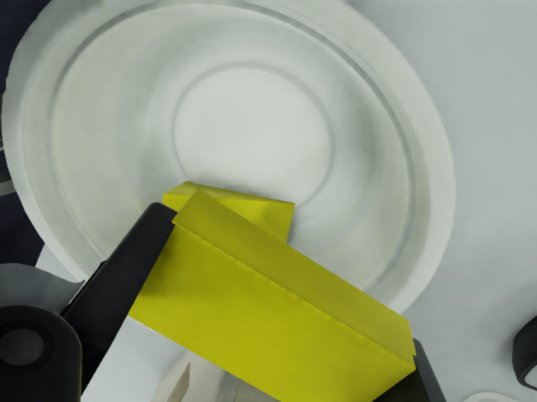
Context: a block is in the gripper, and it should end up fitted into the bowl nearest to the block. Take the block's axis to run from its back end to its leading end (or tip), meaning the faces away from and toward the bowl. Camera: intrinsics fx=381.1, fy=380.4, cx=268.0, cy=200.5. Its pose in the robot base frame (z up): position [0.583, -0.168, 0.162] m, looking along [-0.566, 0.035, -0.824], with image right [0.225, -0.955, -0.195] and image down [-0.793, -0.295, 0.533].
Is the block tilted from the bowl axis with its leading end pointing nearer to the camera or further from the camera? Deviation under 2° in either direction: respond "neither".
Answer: Further
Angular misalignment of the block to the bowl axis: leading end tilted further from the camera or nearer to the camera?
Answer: Further
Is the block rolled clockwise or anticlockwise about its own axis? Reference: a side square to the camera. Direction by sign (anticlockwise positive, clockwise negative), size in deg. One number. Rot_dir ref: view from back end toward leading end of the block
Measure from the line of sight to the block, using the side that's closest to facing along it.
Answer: -22
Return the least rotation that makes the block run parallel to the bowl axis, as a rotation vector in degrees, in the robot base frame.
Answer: [0, -5, 0]
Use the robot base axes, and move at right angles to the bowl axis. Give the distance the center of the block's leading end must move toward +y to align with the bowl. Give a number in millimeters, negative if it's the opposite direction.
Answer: 26.4
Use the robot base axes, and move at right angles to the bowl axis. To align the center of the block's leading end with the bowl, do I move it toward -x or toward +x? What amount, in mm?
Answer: -x, 11.8 mm
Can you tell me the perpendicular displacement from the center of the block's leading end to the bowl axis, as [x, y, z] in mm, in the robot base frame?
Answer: [-11.8, 26.4, 0.0]
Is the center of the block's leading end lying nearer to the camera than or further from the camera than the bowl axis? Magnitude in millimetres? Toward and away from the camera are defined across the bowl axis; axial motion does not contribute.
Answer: Nearer, 14.5 mm
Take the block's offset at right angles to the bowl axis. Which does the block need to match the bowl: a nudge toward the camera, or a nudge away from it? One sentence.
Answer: It needs a nudge away from the camera.
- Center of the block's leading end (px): [274, 294]
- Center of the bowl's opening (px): [211, 218]
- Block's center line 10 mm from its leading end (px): [267, 324]
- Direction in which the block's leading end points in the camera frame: [0.17, -0.46, 0.87]
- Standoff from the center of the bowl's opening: 35.3 mm
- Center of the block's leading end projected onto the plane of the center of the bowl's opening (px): [293, 214]
